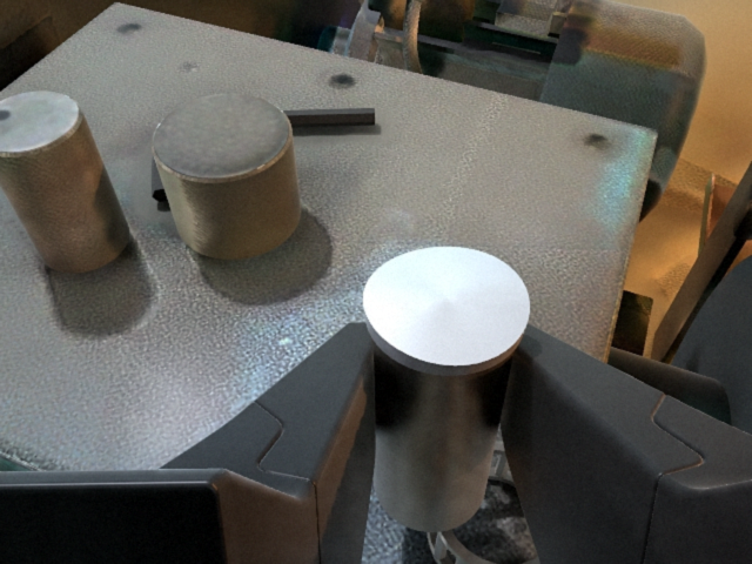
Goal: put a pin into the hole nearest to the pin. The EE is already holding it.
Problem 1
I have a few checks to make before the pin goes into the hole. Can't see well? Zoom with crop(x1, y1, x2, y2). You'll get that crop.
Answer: crop(210, 124, 650, 564)
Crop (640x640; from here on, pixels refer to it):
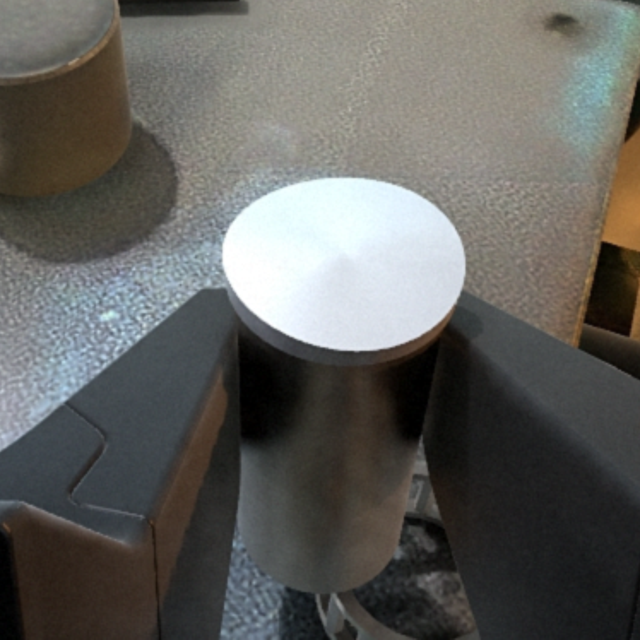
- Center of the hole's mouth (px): x=424, y=552
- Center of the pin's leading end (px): x=318, y=518
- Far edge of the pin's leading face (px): x=340, y=452
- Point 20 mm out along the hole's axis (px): x=452, y=479
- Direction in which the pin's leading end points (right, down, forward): [0.01, 0.72, 0.69]
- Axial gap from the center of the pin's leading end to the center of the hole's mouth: 1 mm
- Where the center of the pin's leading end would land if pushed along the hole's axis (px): x=318, y=521
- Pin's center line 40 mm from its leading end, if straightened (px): x=348, y=337
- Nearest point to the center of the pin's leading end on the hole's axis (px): x=425, y=549

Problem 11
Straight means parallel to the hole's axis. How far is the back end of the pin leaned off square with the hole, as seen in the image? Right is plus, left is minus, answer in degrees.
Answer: -2.9°

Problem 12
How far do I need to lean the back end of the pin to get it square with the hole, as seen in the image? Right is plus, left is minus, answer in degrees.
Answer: 2.9°

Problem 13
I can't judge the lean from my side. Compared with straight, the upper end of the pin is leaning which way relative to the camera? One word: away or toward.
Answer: away

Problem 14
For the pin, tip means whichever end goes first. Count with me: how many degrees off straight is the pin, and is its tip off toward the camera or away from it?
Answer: 6.2 degrees, toward the camera.
